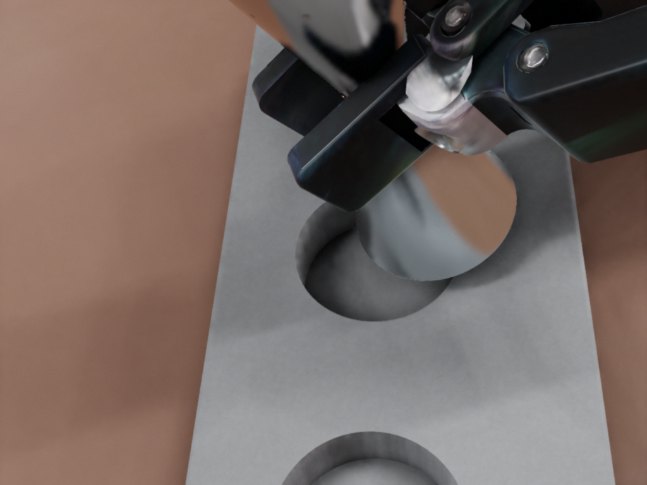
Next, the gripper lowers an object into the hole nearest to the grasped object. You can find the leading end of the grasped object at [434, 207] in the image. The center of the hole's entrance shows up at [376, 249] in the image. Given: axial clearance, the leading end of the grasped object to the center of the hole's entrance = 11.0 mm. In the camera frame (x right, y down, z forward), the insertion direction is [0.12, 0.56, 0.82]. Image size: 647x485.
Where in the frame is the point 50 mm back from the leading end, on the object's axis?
[381, 94]
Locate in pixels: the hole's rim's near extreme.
[379, 321]
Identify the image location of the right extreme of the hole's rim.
[459, 243]
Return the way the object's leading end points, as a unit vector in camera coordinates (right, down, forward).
[0.34, 0.46, 0.82]
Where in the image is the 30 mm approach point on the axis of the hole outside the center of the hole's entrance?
[368, 182]
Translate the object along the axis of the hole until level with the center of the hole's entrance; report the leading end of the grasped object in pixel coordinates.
[434, 231]
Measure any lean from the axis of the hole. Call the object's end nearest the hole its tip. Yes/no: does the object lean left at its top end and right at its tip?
yes
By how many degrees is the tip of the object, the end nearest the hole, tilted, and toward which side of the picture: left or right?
13° to the right
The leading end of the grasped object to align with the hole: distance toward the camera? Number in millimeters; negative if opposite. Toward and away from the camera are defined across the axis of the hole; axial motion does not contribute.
5
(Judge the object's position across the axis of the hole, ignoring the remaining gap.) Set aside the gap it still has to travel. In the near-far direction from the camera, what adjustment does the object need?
Move it nearer the camera.
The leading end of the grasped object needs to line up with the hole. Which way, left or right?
Left
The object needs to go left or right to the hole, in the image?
Left
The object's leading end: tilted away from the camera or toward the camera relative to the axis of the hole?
Away
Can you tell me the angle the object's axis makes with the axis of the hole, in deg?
14°
